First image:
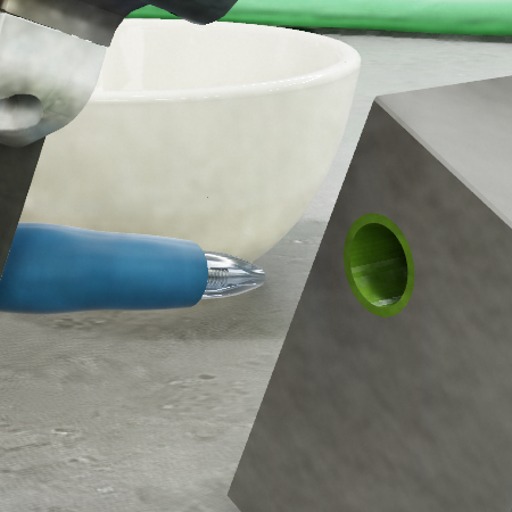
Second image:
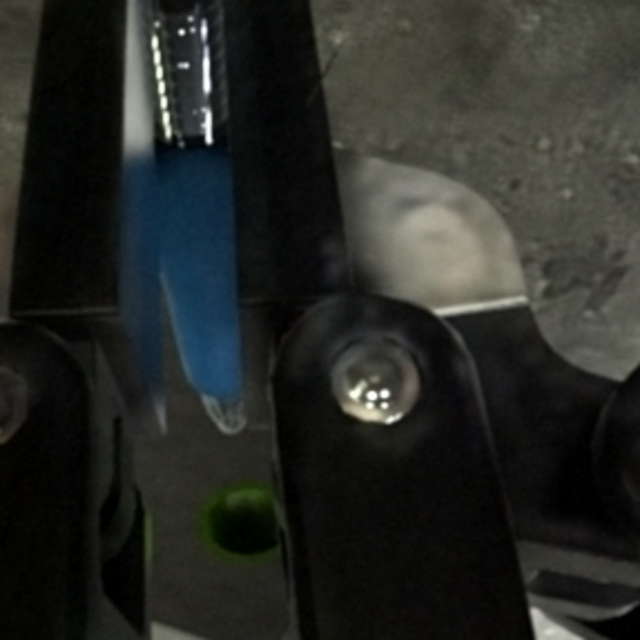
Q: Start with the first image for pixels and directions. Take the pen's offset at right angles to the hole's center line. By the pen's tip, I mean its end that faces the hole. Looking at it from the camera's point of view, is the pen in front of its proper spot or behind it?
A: front
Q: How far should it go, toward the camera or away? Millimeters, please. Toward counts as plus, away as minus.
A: -1.4 mm
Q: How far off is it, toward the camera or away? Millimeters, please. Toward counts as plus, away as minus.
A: +1.4 mm
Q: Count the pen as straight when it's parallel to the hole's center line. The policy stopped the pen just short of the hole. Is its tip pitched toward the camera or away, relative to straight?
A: Its tip is pitched away from the camera.
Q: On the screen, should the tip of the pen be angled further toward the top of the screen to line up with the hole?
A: Yes
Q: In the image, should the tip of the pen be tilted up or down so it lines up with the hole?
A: up
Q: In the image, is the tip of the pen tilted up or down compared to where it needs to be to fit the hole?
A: down
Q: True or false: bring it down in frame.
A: True
